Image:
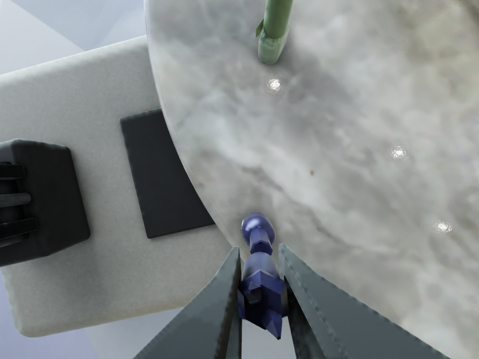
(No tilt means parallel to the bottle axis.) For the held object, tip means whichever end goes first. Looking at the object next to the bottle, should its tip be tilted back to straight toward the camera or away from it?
Its tip should be tilted back toward the camera.

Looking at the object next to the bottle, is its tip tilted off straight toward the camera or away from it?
Its tip is tilted off away from the camera.

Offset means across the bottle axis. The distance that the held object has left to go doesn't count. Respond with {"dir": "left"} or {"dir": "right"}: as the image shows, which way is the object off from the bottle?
{"dir": "left"}

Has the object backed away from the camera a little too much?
Yes
